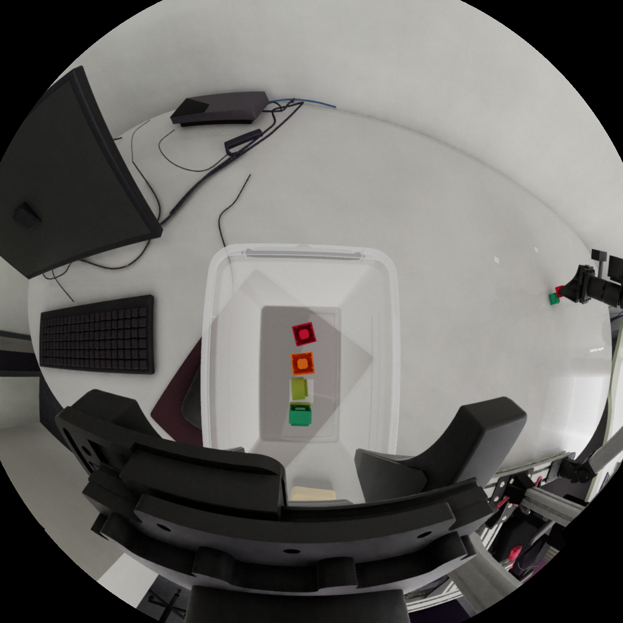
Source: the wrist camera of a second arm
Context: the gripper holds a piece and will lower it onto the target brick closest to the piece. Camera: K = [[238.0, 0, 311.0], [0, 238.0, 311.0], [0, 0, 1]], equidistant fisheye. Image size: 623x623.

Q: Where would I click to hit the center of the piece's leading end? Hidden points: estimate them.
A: (558, 292)

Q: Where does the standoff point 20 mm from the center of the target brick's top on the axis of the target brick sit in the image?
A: (562, 296)

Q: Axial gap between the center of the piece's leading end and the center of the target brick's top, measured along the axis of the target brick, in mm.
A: Hard to tell at this size: probably 0 to 24 mm. A closer look would settle it.

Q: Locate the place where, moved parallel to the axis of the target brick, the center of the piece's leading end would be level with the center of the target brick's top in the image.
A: (557, 292)
